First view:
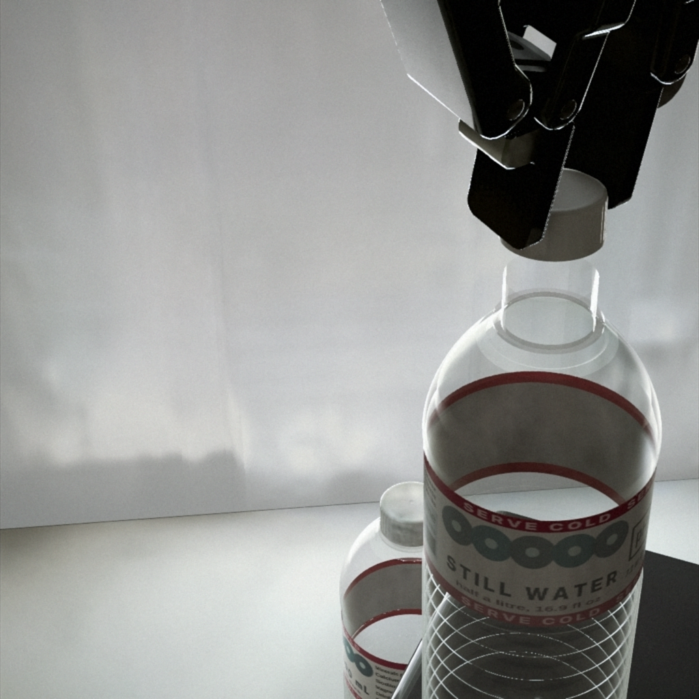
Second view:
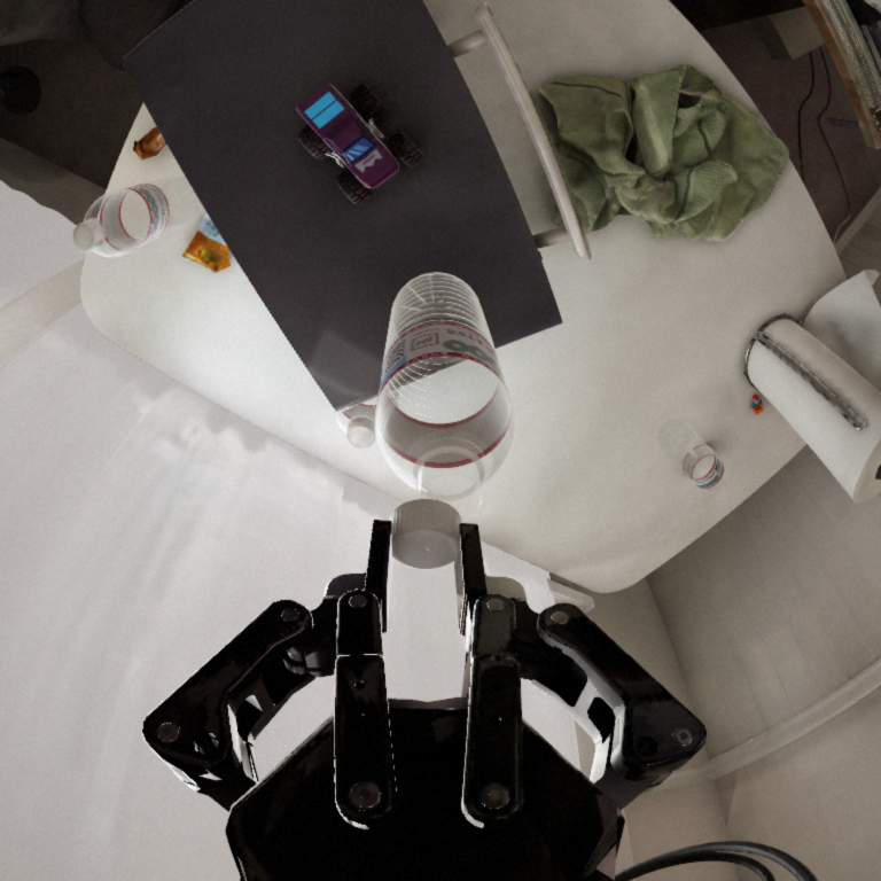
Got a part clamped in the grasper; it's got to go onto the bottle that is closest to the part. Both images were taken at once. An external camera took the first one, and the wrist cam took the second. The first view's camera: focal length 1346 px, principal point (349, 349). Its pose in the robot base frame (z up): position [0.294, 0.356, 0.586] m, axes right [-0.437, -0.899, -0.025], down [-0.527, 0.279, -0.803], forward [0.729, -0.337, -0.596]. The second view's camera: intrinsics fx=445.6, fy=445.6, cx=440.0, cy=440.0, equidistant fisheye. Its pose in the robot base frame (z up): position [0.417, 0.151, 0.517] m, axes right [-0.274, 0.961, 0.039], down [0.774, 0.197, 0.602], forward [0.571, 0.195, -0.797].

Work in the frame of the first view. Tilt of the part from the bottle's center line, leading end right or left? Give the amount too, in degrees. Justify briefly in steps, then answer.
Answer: Leading end at (552, 234)
10 mm back along its center line: (553, 200)
If it were straight, that would be at (554, 200)
The difference has a component of 1.0 px left
At about 4.0 px/mm, that's 1.0 / 4.0 = 0.2 mm
Its back end leans asin(0.2 / 10) = 1° that way, so its leading end points right
Answer: 1° right
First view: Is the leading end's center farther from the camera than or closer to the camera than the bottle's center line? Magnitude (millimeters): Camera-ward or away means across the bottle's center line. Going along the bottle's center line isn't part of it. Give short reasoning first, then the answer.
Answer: The first view: leading end at (552, 234), bottle at (548, 317)
The second view: leading end at (425, 523), bottle at (448, 476)
Let g be the gap along the axis, d the offset away from the first view's camera, and s the offset to the right in the first view
s ≈ -0.6 mm
In the first view it looks 21.2 mm out along the axis: 0.82 g + 0.57 d = 21.2
In the second view it looks -10.3 mm across the axis (right is positive): -0.82 d - 0.57 s = -10.3
Solving: g = 16.8 mm, d = 13.0 mm
Answer: 13.0 mm farther
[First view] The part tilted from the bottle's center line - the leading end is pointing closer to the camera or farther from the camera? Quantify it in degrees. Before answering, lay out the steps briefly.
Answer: If it were straight, the part would be seen about 58° from end-on
It's seen about 61° from end-on
Its back end leans 61 - 58 = 3° farther from the camera, so its leading end points closer to the camera
Answer: 3° closer
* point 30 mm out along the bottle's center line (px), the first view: (555, 216)
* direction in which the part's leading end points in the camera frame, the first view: [0.04, 0.83, 0.56]
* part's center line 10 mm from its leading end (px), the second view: (425, 544)
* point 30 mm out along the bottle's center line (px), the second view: (453, 533)
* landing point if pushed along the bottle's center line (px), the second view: (424, 493)
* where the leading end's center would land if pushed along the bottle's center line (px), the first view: (547, 288)
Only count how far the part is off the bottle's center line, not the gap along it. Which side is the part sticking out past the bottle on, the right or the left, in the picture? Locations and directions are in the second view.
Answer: left
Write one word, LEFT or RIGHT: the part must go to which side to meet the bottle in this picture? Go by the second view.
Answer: RIGHT
